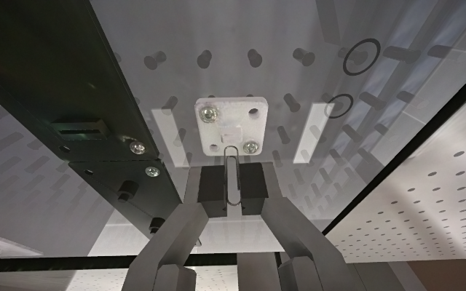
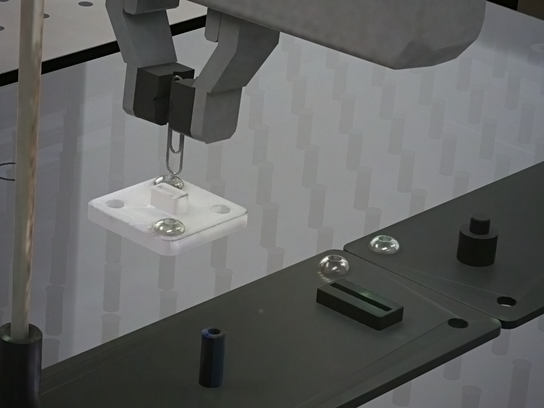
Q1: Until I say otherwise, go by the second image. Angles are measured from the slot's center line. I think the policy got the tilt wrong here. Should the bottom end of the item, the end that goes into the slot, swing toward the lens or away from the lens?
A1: away
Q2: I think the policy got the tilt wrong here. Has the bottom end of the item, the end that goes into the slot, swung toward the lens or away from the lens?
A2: toward
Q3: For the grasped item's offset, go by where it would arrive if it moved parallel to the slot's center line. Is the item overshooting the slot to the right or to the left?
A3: right
